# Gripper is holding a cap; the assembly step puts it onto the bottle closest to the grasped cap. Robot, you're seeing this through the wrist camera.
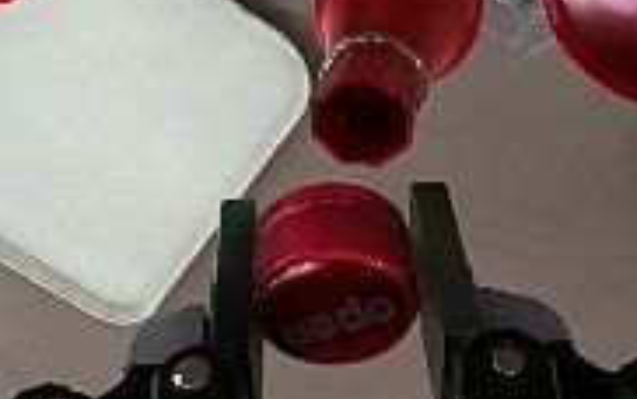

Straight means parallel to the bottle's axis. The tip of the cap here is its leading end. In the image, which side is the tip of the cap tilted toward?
Left
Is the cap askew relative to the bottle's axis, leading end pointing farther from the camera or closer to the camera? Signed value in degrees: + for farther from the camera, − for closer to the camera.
3.5
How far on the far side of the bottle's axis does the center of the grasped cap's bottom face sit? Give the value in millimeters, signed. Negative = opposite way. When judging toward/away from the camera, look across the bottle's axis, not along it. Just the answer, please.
4.0
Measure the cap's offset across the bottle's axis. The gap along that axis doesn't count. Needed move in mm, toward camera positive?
4.0 mm
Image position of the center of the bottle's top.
(361, 124)
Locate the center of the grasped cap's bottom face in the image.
(330, 245)
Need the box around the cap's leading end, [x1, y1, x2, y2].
[252, 182, 410, 302]
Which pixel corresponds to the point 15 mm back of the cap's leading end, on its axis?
(334, 305)
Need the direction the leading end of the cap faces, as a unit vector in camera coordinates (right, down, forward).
[0.02, -0.58, 0.82]
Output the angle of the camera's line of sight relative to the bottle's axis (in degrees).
33.1°
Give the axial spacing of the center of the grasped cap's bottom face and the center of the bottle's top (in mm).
36.1 mm
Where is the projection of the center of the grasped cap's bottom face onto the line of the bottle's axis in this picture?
(329, 228)
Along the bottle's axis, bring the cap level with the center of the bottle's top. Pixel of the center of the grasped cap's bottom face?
(361, 140)
